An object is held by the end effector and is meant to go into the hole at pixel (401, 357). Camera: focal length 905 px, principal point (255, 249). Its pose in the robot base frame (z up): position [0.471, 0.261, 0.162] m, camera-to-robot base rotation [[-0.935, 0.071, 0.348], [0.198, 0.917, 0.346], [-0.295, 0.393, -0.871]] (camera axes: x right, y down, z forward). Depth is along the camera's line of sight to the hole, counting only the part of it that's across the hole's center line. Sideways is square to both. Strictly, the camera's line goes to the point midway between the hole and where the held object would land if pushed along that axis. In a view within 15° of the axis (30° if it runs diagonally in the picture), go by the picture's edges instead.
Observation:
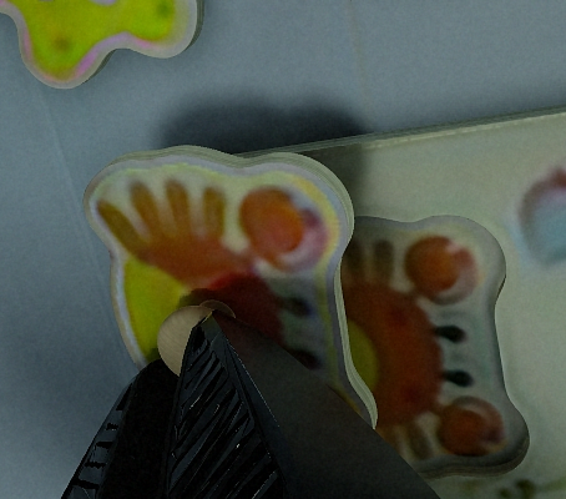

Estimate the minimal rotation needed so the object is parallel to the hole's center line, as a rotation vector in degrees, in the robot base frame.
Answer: [5, -3, 0]
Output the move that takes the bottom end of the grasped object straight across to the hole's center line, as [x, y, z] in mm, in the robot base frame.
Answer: [-19.0, 26.2, 0.0]
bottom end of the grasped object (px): (237, 311)
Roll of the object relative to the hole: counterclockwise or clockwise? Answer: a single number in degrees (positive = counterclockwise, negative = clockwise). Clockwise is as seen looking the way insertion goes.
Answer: -5
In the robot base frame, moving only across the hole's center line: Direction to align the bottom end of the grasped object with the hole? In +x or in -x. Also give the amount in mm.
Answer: 19.0 mm -x
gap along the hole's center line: 29.6 mm
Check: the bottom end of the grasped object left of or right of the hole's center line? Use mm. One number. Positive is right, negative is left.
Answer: -30.0
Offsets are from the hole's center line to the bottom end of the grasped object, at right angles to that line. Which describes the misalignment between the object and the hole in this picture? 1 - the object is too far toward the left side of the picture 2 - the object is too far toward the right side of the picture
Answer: 1
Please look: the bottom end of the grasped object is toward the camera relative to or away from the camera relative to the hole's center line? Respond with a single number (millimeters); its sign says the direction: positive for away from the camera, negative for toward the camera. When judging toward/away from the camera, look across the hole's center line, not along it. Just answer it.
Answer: -12.2
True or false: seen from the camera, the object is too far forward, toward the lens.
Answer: True
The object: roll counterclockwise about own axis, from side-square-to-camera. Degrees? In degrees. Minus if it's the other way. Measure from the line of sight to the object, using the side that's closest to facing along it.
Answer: 35
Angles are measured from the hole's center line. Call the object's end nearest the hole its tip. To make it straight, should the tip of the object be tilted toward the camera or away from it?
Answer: The tip should be tilted 6° away from the camera.
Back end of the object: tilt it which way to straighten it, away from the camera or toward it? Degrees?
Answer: Toward the camera, 6°
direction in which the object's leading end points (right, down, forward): [0.32, -0.48, 0.82]
